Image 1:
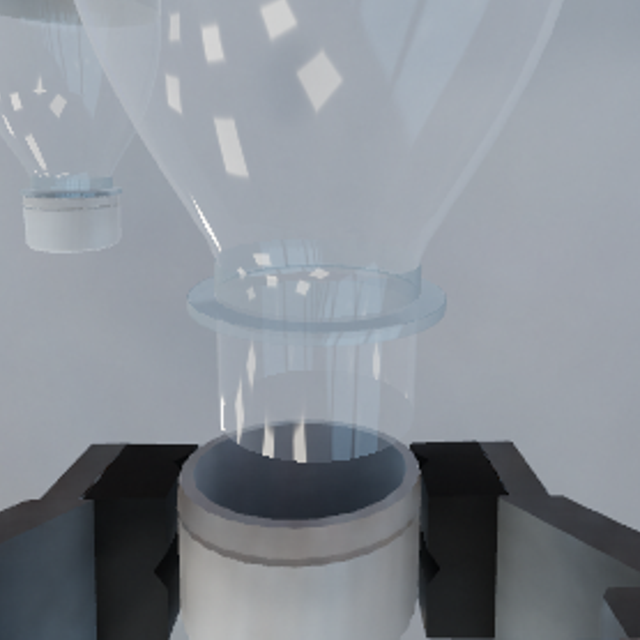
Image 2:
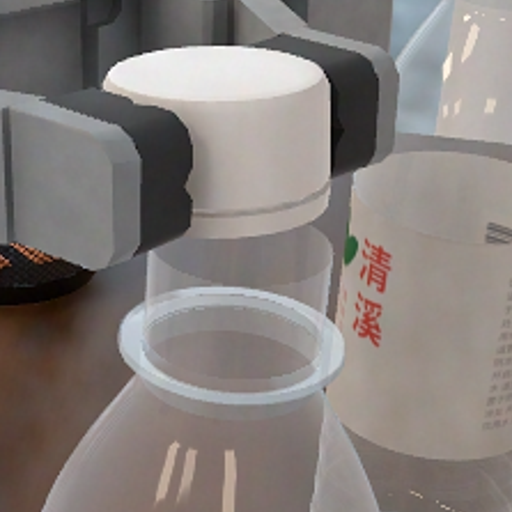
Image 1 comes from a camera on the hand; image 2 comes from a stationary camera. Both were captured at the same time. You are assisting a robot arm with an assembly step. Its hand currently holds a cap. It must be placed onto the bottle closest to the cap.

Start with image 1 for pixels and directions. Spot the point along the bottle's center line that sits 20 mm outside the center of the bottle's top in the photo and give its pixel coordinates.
[317, 446]
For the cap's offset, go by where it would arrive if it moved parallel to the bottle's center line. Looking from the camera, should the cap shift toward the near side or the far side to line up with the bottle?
Far side
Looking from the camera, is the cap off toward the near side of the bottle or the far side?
Near side
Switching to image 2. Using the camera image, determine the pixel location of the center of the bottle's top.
[232, 334]
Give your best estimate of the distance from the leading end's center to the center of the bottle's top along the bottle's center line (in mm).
20.5
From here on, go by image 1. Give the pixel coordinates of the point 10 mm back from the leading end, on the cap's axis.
[301, 537]
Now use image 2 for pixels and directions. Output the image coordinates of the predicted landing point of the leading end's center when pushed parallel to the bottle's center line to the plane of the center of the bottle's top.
[207, 330]
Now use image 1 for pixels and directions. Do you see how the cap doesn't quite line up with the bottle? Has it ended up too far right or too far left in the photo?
It's ended up too far left.
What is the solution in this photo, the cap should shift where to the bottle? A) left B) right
B
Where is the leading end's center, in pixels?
[301, 462]
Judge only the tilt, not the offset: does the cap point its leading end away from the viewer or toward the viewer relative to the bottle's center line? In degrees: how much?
7 degrees away
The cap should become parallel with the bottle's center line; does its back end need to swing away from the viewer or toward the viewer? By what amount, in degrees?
7 degrees away
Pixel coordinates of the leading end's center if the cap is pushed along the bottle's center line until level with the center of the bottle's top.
[302, 312]
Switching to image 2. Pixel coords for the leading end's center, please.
[217, 200]
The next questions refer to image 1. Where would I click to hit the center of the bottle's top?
[318, 305]
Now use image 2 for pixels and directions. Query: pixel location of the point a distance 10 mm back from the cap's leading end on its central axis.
[216, 130]
